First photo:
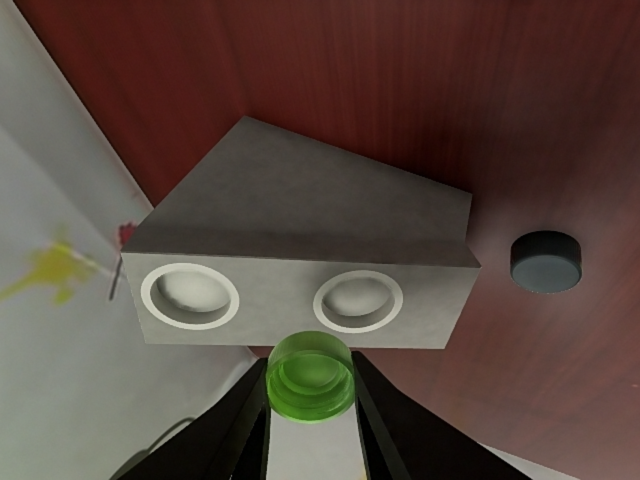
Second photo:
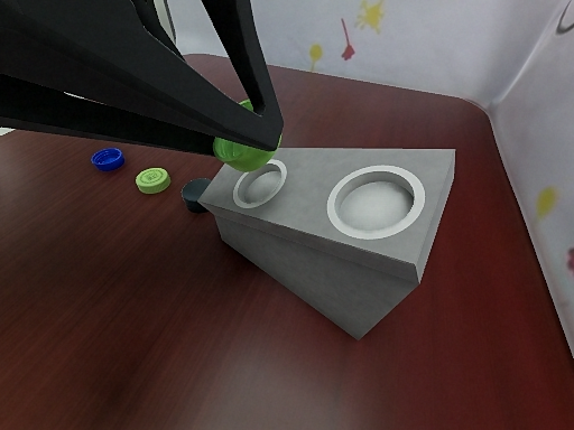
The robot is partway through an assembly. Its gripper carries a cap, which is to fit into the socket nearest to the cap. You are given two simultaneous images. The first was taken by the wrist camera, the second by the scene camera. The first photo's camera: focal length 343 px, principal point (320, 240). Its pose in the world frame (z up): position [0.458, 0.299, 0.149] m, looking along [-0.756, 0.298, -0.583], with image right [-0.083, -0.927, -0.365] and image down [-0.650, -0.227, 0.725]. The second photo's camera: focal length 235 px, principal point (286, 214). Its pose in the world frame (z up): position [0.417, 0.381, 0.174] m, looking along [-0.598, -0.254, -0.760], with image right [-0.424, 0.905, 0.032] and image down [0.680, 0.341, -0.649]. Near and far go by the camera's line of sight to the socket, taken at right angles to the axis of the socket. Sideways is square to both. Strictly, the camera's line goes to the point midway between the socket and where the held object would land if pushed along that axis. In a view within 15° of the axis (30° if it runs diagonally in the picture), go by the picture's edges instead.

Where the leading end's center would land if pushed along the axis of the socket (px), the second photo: (285, 184)
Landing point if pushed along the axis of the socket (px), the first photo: (308, 304)
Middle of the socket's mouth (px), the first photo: (358, 303)
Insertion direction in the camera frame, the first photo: [-0.06, -0.56, 0.83]
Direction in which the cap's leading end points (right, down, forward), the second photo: [0.54, 0.30, 0.78]
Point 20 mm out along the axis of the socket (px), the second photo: (238, 159)
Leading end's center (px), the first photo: (311, 363)
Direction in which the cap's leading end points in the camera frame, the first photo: [-0.04, -0.33, 0.94]

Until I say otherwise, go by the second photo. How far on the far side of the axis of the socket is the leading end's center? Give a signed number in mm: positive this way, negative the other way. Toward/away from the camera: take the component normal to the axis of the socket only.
-18

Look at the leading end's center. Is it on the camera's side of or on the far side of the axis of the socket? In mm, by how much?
Camera's side, 18 mm
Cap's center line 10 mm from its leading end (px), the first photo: (311, 383)
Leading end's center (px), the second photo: (256, 145)
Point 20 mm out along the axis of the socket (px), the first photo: (365, 340)

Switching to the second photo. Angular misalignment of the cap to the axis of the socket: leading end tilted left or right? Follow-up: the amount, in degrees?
Right, 12°

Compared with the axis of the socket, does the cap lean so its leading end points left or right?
Right
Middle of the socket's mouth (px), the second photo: (258, 182)

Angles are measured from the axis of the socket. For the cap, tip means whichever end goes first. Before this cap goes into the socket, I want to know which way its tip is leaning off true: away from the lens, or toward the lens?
Away from the lens

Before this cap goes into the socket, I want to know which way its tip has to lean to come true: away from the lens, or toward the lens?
Toward the lens
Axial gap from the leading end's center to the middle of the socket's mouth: 29 mm

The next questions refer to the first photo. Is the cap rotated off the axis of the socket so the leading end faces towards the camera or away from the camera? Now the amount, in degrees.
Away, 15°
